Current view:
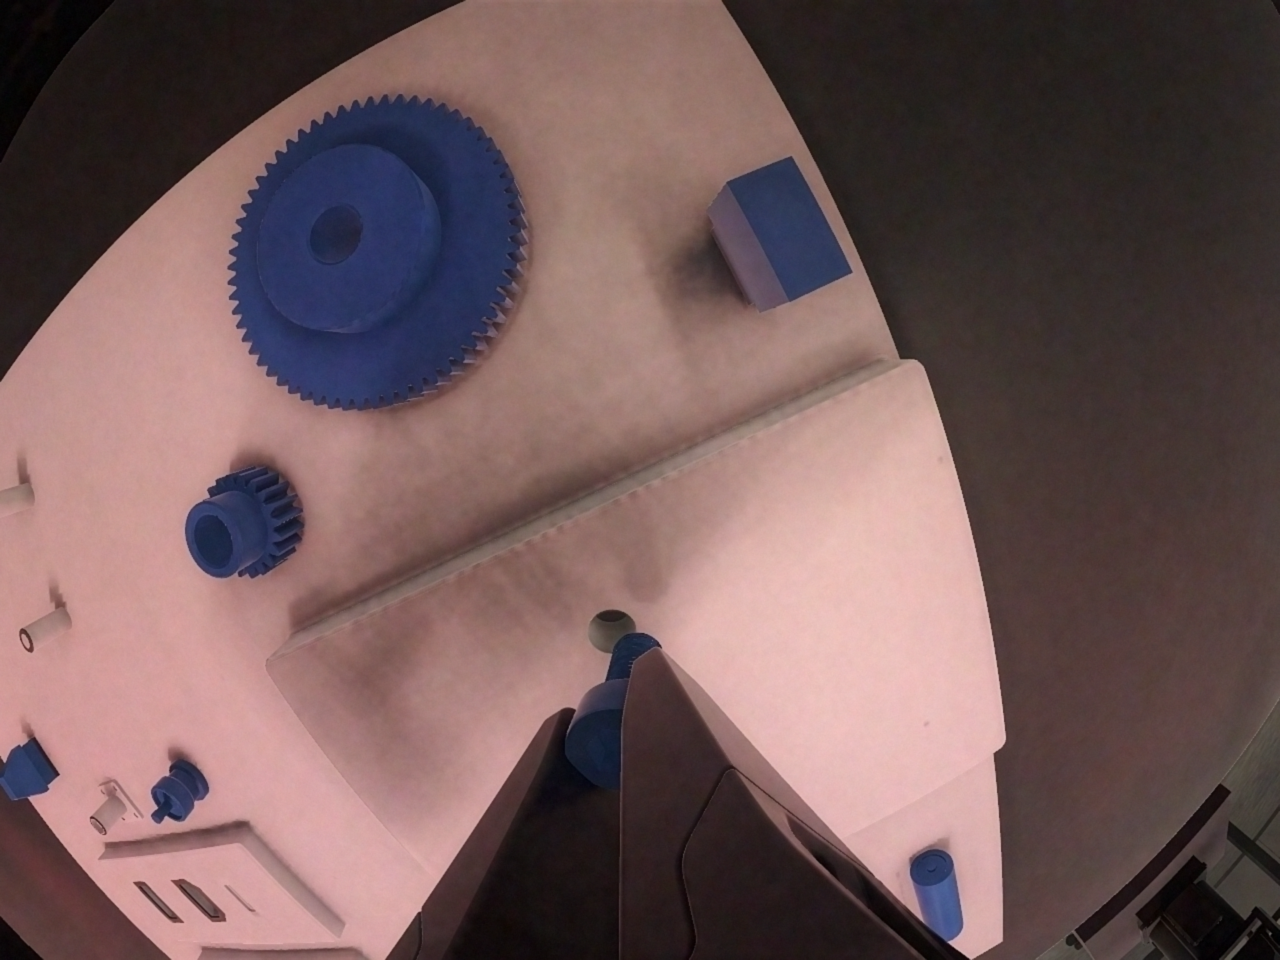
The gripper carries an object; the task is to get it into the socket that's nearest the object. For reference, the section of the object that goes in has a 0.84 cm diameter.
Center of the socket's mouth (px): (612, 632)
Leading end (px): (638, 653)
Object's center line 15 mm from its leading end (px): (629, 699)
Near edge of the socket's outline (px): (610, 610)
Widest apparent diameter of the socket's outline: 48 px
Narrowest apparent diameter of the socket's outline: 43 px
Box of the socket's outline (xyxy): [588, 610, 636, 653]
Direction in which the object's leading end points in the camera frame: [0.08, -0.15, 0.99]
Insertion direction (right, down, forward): [-0.06, -0.19, 0.98]
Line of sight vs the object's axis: 27°
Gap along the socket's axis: 11.8 mm
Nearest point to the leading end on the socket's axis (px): (613, 663)
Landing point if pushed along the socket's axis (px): (634, 623)

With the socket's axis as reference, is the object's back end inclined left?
Yes

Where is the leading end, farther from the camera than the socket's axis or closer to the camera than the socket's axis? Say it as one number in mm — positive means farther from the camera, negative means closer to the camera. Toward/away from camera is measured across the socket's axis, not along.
-1.4

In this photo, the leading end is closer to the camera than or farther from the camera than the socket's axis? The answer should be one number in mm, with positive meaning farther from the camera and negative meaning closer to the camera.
-1.4

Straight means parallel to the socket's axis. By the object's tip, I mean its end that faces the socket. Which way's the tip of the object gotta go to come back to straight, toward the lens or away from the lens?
Toward

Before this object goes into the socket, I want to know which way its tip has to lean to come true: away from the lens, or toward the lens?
Toward the lens
